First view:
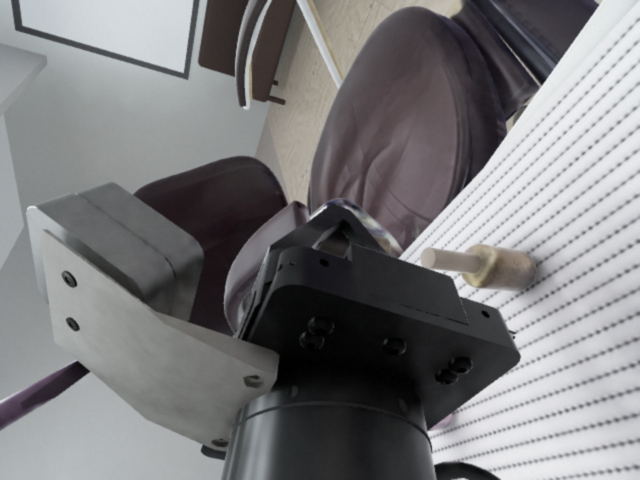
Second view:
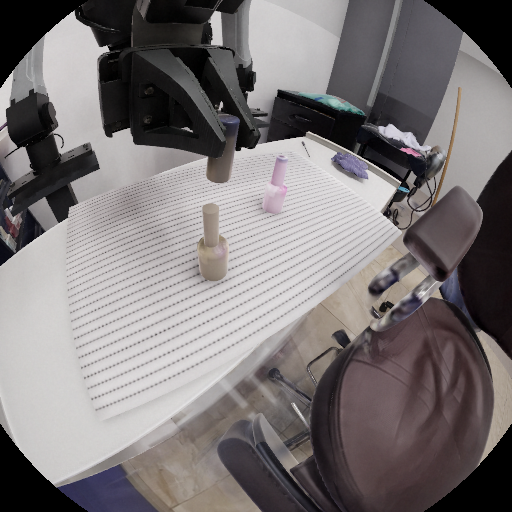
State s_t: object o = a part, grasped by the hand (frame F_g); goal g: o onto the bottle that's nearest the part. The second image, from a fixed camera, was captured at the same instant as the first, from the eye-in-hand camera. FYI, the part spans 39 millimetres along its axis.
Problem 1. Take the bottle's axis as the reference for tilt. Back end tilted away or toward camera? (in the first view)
away
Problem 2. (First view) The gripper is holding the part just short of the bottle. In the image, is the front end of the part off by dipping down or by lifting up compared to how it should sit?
down
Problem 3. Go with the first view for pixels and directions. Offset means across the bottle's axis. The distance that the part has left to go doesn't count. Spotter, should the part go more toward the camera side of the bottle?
Yes
